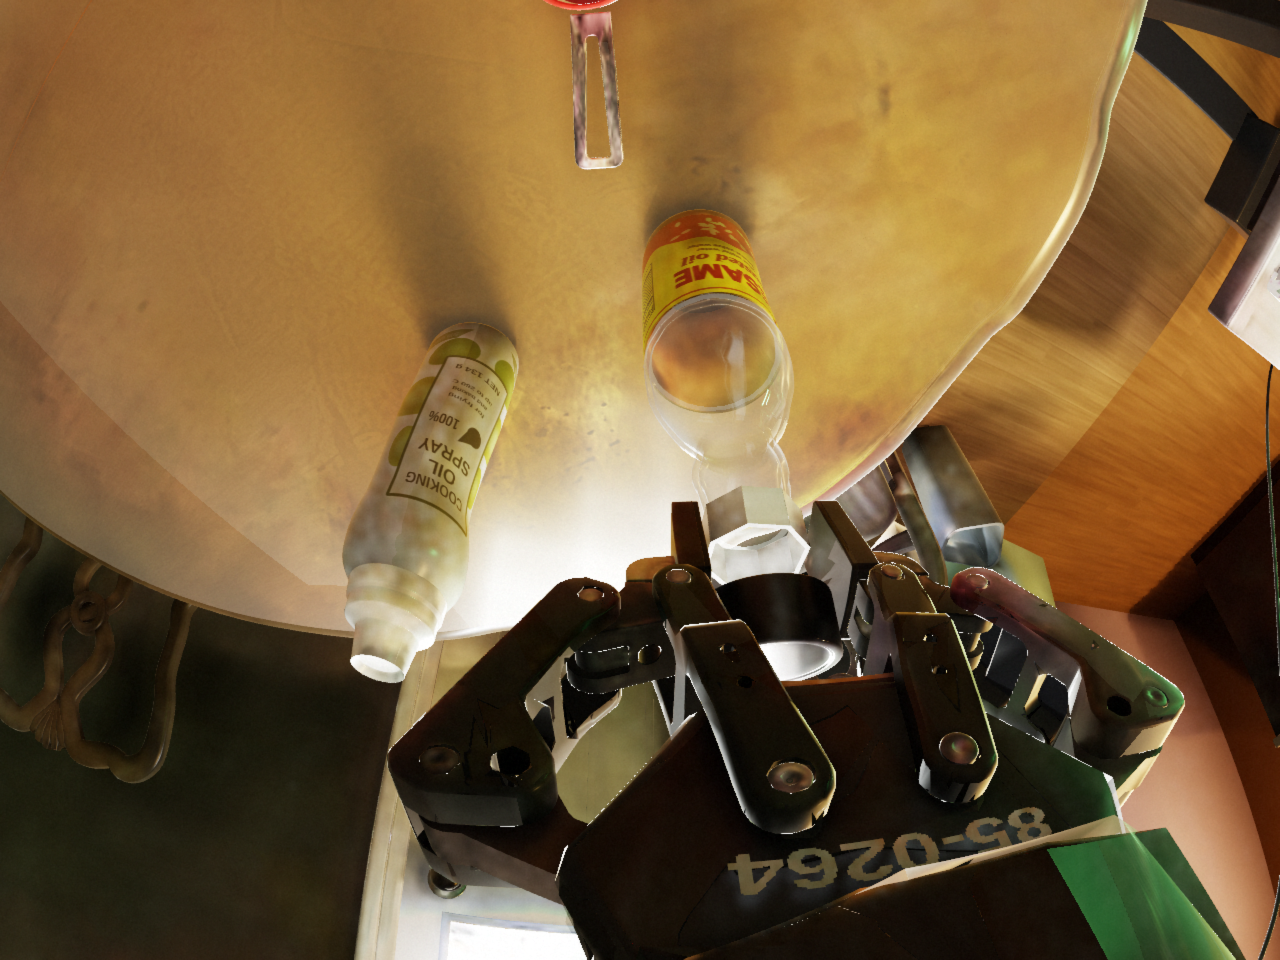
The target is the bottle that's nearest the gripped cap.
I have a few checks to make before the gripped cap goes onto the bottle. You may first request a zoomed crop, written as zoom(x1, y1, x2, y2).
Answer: zoom(620, 470, 850, 700)
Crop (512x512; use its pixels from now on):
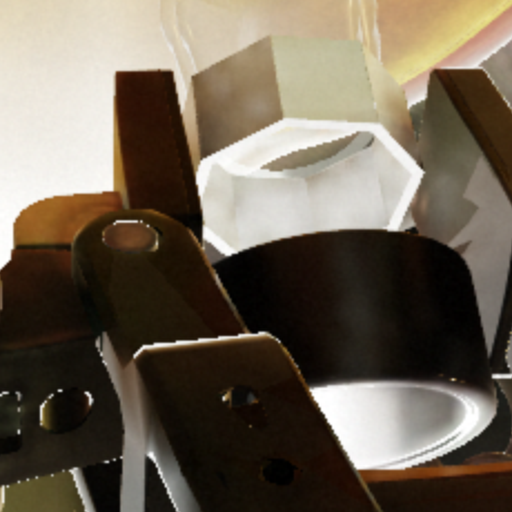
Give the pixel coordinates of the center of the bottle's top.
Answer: [304, 196]
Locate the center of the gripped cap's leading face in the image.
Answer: [319, 297]
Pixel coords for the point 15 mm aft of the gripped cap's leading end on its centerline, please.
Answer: [335, 421]
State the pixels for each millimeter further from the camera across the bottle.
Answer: 4.9
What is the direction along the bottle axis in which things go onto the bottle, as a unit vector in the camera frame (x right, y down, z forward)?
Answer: [0.00, -0.70, 0.72]
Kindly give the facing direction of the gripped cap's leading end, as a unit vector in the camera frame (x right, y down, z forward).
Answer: [-0.02, -0.80, 0.59]
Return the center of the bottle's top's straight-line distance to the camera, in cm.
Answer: 17.0 cm
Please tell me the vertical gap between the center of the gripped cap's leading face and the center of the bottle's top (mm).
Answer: 17 mm
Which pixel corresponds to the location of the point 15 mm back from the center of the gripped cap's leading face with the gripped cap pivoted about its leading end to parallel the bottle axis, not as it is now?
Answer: [336, 411]
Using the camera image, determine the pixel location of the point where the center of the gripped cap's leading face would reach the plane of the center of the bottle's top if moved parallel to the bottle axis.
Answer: [300, 179]
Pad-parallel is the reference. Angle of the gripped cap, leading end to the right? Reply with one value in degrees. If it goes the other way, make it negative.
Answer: -1.0
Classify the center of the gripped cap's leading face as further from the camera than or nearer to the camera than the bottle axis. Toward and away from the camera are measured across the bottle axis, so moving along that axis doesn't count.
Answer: nearer
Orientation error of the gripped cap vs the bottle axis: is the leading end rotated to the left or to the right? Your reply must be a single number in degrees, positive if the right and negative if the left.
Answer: 1.2
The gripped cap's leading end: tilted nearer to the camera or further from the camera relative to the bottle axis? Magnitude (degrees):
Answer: nearer, 9.4°
